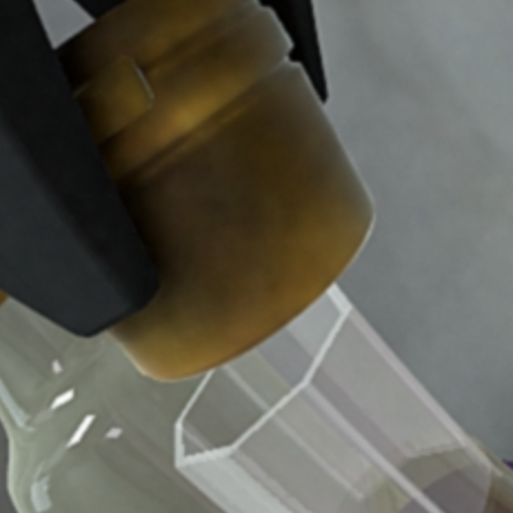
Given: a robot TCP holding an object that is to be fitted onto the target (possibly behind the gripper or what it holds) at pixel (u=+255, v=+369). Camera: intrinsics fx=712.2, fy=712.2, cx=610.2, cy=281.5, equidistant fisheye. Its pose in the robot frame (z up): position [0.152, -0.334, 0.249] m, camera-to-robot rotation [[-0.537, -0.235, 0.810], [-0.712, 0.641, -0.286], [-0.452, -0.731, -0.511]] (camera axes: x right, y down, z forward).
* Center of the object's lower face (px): (252, 279)
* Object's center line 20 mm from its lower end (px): (159, 133)
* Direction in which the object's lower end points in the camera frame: [0.32, 0.77, 0.56]
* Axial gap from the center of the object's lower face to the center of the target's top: 7 mm
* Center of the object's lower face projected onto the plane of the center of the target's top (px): (288, 320)
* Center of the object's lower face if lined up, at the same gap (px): (215, 326)
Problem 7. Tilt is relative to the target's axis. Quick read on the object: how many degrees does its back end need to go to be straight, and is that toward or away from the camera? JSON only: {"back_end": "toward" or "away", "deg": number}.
{"back_end": "away", "deg": 6}
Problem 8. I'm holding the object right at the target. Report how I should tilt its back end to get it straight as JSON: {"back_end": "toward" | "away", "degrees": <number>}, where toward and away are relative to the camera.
{"back_end": "away", "degrees": 6}
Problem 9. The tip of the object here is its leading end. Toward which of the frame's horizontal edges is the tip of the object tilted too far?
Toward the bottom edge
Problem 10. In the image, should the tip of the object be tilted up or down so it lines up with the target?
up
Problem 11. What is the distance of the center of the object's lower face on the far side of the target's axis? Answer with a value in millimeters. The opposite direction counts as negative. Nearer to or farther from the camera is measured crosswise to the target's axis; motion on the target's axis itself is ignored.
4
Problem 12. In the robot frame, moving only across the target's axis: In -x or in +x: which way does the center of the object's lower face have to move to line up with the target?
-x
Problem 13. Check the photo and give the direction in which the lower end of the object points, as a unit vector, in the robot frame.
[0.10, 0.10, -0.99]
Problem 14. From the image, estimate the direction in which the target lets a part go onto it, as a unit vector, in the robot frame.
[0.00, 0.00, -1.00]
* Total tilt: 8 deg
